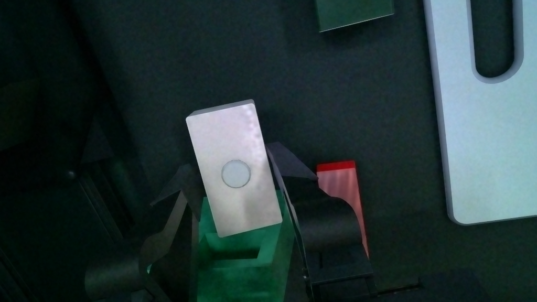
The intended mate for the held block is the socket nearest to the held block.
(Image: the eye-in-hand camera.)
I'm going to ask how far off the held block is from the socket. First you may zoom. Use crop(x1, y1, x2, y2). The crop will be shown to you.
crop(130, 60, 360, 290)
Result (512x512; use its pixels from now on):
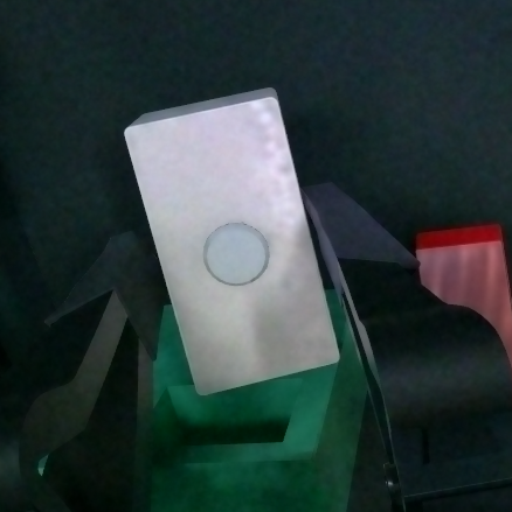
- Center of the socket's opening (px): (219, 411)
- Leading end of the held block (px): (268, 361)
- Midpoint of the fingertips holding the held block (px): (233, 218)
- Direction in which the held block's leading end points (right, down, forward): [0.20, 0.94, 0.27]
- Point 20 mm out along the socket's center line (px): (200, 350)
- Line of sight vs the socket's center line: 56°
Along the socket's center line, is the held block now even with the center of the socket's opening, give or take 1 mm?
No
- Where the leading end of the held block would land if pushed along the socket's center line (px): (277, 396)
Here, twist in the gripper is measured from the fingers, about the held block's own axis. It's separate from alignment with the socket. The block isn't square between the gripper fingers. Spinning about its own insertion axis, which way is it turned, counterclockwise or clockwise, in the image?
counterclockwise
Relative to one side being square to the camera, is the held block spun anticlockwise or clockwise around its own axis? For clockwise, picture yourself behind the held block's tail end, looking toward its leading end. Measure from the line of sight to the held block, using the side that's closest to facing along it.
Clockwise
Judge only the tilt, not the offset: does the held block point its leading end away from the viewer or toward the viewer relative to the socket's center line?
Toward
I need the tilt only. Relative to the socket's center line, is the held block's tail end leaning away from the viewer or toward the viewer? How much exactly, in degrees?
Away, 4°
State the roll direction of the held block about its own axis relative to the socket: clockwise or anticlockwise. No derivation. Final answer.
Anticlockwise
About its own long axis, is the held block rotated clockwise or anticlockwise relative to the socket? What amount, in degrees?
Anticlockwise, 16°
